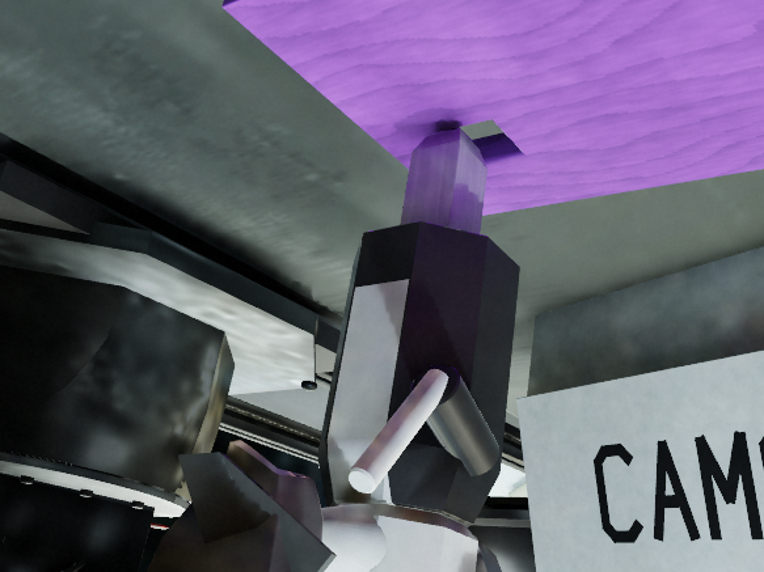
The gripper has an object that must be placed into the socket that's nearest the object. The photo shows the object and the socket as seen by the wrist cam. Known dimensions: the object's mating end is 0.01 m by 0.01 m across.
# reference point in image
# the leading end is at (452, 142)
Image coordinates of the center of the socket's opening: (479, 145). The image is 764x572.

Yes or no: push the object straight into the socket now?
No. Swing the object's tail end 2 deg away from the viewer, pivoting on its leading end. Move the object 4.8 mm to the right and 3.8 mm away from the viewer. Then slide it straight in.

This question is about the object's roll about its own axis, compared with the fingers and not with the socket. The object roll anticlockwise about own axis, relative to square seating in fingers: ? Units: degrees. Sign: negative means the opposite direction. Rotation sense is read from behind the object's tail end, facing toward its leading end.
-1

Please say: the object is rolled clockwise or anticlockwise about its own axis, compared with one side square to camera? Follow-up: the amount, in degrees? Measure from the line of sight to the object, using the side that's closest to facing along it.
Anticlockwise, 36 deg

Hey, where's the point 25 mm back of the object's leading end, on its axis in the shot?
(434, 267)

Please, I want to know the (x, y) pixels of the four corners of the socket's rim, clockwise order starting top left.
(435, 134), (491, 121), (522, 155), (468, 166)

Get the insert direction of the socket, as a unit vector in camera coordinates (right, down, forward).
[0.15, -0.91, 0.39]

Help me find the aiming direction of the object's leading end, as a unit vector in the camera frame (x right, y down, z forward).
[0.14, -0.89, 0.43]

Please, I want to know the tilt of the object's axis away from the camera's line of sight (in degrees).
56 deg

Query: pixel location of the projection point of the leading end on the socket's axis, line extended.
(477, 156)

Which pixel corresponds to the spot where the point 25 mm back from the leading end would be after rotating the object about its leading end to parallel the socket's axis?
(432, 269)
